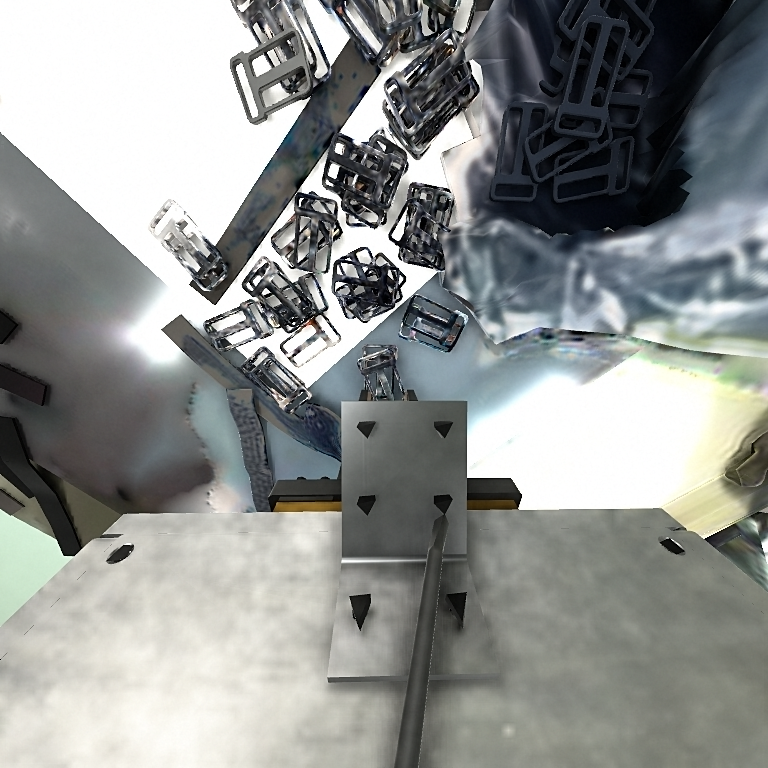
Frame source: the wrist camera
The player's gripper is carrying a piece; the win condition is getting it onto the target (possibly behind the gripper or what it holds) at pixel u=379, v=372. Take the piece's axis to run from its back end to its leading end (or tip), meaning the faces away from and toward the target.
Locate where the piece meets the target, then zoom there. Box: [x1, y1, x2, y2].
[320, 300, 440, 420]
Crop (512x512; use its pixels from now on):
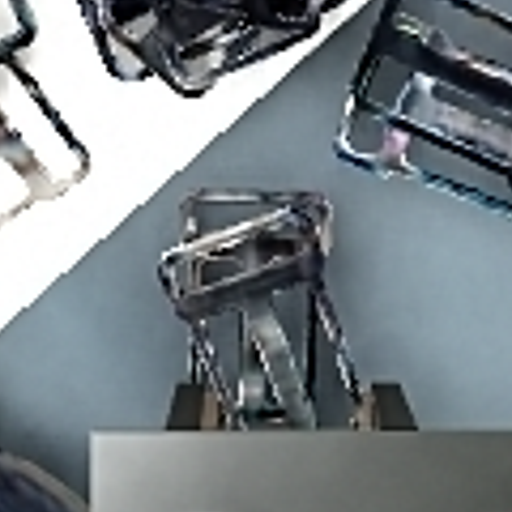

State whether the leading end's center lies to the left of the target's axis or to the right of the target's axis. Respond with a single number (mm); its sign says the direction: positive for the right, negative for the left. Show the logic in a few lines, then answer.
Leading end at [273, 345], target at [253, 311]
Gap along the axis ≈ 10.4 mm
Pushed straight on, it lands at [272, 323]
Its miss has a component of 17.7 px to the right
Scale that way ≈ 6.71 px/mm
Offset = 17.7 / 6.71 = 2.6 mm
Answer: 2.6

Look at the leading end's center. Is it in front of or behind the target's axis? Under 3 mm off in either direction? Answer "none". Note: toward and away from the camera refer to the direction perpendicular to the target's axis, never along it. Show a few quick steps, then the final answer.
Leading end at [273, 345], target at [253, 311]
Gap along the axis ≈ 10.4 mm
Pushed straight on, it lands at [272, 323]
Its miss has a component of 13.5 px away from the viewer
Scale that way ≈ 6.42 px/mm
Offset = 13.5 / 6.42 = 2.1 mm
Answer: none
